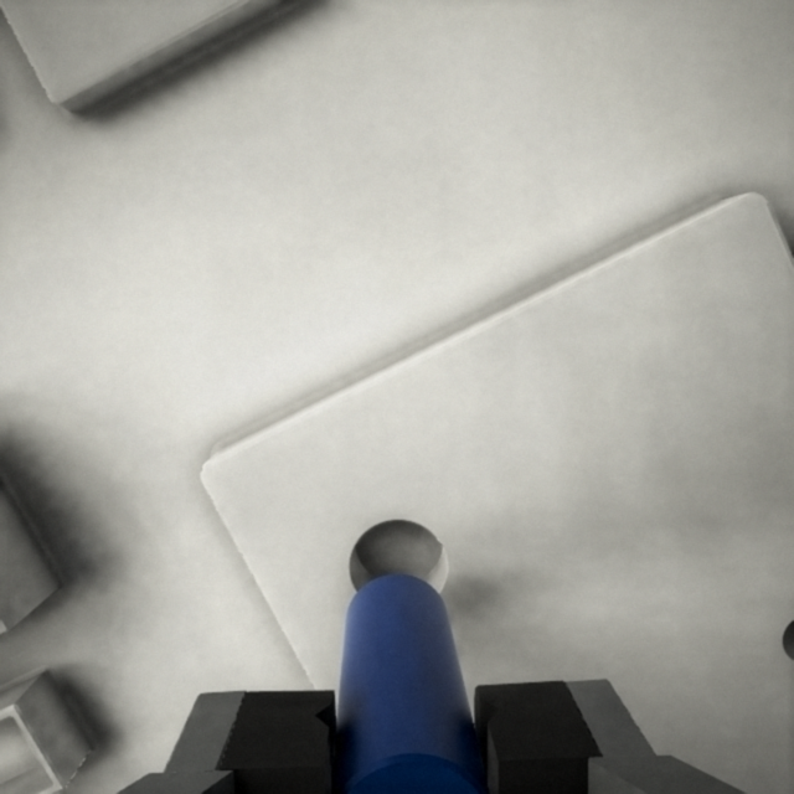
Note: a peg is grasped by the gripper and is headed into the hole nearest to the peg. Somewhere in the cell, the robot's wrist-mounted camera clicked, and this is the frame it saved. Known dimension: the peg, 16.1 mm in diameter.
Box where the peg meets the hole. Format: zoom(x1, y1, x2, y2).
zoom(170, 334, 630, 794)
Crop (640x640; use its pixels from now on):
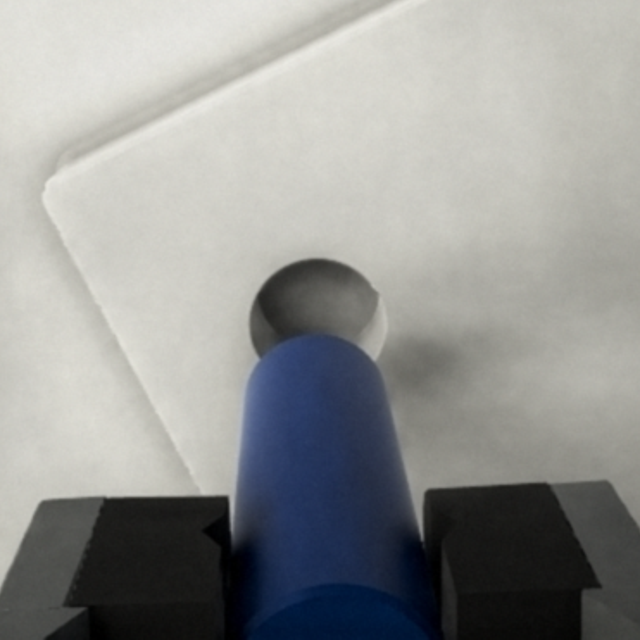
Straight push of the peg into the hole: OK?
No. Swing the peg's rear end 2 deg left, pivoting on its leading end. Move the peg 3.9 mm to the near side. Then slide it straight in.
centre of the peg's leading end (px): [315, 401]
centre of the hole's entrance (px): [317, 325]
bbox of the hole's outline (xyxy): [250, 260, 385, 389]
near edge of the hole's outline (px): [319, 259]
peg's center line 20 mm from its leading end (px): [321, 488]
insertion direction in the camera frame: [0.01, -0.14, 0.99]
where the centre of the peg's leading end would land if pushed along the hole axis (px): [316, 354]
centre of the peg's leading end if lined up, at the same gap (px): [317, 368]
